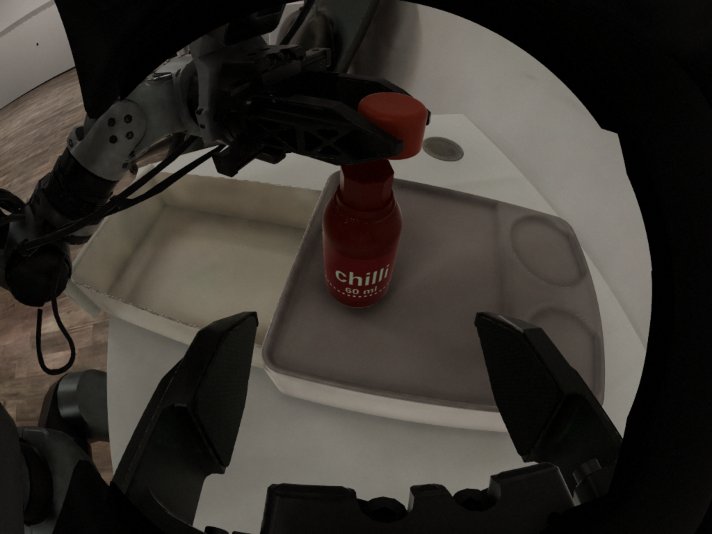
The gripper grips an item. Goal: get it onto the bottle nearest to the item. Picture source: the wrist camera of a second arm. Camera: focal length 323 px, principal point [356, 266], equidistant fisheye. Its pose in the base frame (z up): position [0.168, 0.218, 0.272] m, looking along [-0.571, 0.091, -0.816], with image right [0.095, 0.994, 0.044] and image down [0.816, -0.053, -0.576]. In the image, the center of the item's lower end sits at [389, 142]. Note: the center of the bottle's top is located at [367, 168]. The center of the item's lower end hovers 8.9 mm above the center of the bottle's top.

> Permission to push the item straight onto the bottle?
No. Shift the item 8.7 mm left and 10.6 mm closer to the camera. Then guide it straight on.
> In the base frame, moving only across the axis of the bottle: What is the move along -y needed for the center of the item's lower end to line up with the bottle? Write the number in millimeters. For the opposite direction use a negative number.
10.7
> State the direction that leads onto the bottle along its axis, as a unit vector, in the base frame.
[0.00, 0.00, -1.00]
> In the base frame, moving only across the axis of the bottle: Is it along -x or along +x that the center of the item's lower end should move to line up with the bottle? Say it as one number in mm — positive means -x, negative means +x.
-8.5
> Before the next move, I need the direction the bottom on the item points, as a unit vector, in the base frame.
[0.02, 0.01, -1.00]
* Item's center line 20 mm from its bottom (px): [393, 104]
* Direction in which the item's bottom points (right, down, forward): [-0.03, 0.59, 0.80]
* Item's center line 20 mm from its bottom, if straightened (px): [394, 104]
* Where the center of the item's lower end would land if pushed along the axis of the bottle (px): [387, 157]
